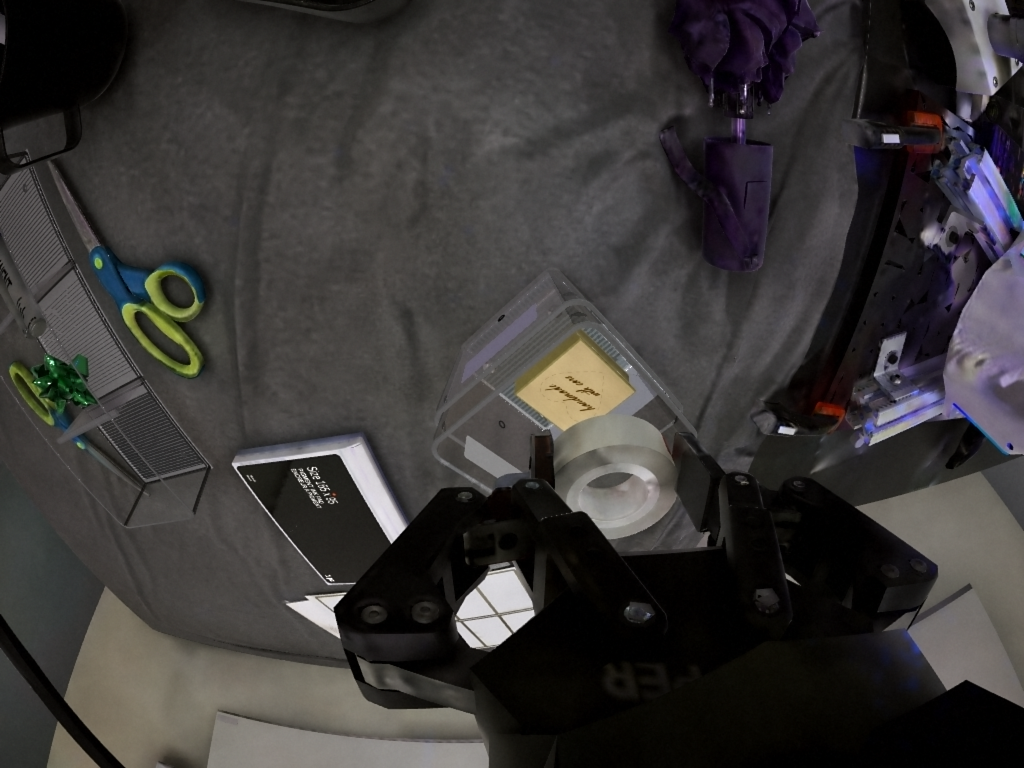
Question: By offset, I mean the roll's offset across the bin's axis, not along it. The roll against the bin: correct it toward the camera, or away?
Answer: away
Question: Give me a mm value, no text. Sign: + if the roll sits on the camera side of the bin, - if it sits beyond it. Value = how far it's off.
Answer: 9.7
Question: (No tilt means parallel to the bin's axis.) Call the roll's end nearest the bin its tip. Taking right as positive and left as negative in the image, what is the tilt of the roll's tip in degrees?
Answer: 4°
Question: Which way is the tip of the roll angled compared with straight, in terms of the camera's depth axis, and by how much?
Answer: Away from the camera, 5°
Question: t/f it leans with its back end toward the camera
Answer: true
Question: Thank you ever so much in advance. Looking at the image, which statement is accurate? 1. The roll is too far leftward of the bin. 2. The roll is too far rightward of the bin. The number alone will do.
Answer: 2
